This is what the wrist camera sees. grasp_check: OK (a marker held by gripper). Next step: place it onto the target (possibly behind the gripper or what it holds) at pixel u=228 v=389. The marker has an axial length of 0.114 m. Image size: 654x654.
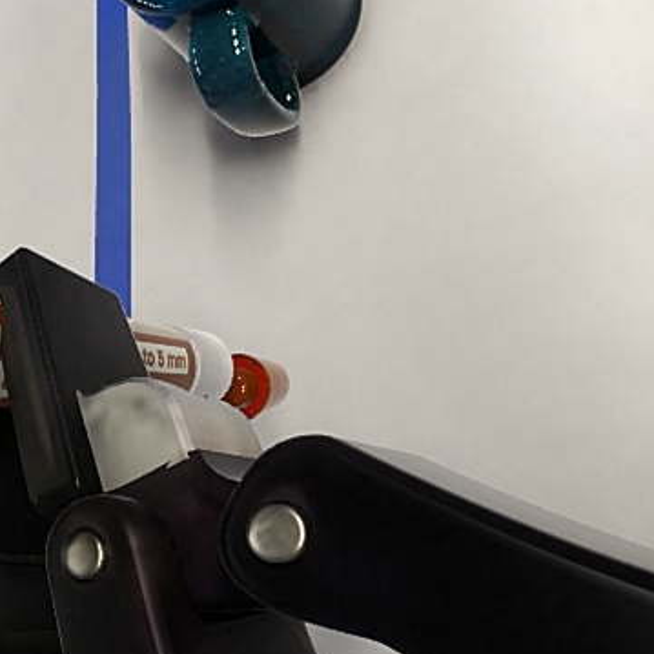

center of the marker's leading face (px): (196, 370)
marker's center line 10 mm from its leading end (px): (175, 368)
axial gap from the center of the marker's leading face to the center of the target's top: 23 mm
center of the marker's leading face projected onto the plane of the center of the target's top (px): (237, 369)

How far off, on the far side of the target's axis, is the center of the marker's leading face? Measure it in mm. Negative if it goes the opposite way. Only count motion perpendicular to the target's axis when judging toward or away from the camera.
-3

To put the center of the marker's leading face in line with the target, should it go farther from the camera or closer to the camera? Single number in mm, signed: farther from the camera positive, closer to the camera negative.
3

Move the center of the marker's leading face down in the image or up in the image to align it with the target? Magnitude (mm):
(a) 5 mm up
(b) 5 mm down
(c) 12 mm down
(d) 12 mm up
b

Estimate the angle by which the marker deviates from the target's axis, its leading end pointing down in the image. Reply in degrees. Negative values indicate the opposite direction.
2
